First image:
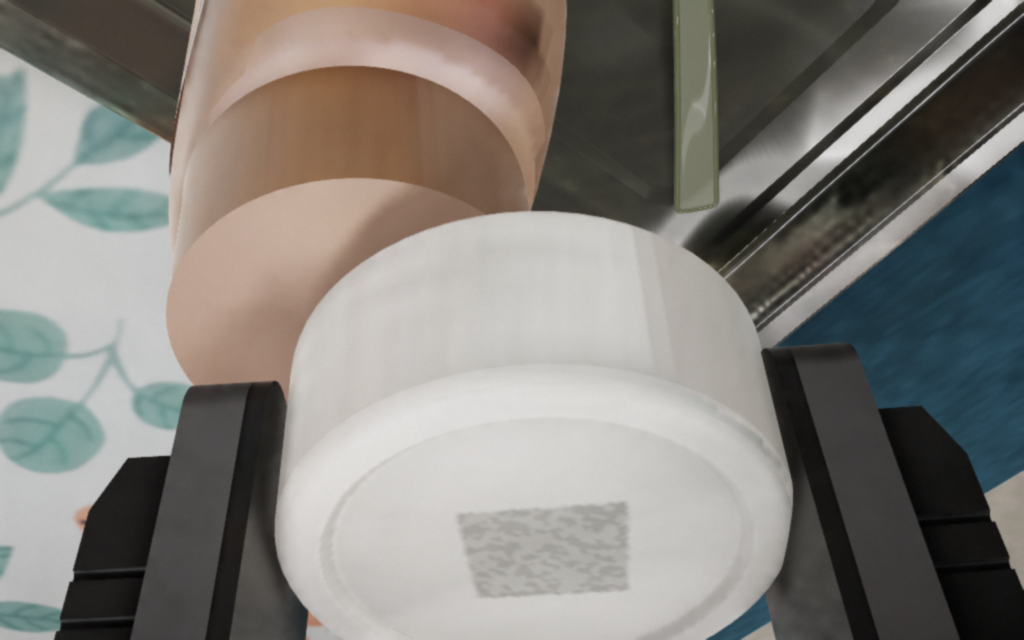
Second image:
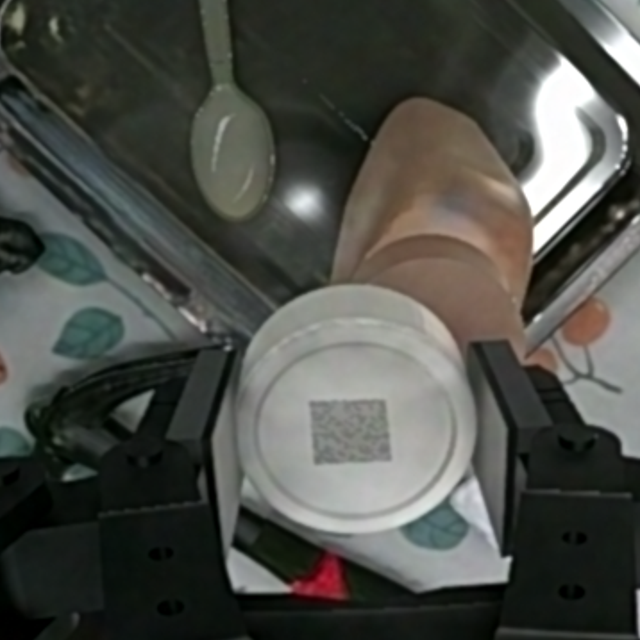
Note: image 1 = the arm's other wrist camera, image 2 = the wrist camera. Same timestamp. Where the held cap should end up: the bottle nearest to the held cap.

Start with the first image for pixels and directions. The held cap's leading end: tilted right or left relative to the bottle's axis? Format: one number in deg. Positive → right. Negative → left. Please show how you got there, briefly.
Leading end at (527, 390)
10 mm back along its center line: (532, 479)
If it were straight, that would be at (540, 478)
The difference has a component of 7.5 px left
At about 12.05 px/mm, that's 7.5 / 12.05 = 0.6 mm
Its rear end leans asin(0.6 / 10) = 3° that way, so its leading end points right
Final answer: 3
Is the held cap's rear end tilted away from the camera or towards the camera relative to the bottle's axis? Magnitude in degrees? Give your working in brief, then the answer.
If it were straight, the held cap would be seen about 48° from end-on
It's seen about 48° from end-on
Its rear end leans 48 - 48 = 0°
Final answer: 0°
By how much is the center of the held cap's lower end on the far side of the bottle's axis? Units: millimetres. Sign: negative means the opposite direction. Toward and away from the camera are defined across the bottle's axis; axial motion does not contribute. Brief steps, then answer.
The first image: leading end at (527, 390), bottle at (360, 329)
The second image: leading end at (352, 390), bottle at (432, 348)
Let g be the gap along the axis, d the offset away from the first image's camera, and s the offset to the right in the first image
s ≈ 15.0 mm
In the first image it looks 5.5 mm out along the axis: 0.7 g + 0.71 d - 0.07 s = 5.5
In the second image it looks 6.0 mm out along the axis: 0.38 g - 0.92 d - 0.14 s = 6.0
Solving: g = 12.9 mm, d = -3.5 mm
Final answer: -3.5
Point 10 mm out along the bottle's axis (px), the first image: (360, 406)
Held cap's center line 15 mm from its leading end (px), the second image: (354, 427)
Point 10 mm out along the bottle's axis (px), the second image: (435, 368)
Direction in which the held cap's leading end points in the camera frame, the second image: [-0.03, -0.21, 0.98]
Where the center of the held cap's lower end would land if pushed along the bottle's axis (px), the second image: (355, 363)
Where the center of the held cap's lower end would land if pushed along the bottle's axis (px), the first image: (512, 291)
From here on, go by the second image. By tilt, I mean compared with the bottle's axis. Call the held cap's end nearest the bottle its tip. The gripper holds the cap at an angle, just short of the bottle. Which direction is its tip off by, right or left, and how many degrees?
Left, 4 degrees
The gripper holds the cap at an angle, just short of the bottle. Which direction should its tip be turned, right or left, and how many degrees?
Right, 4 degrees
